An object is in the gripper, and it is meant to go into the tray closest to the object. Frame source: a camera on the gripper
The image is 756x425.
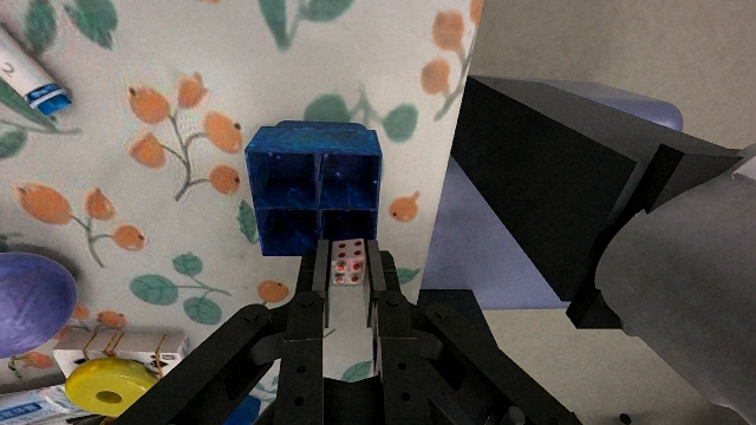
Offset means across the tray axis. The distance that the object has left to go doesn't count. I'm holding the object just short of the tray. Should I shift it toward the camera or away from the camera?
I should shift it toward the camera.
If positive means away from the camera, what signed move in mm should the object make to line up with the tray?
-2.2 mm
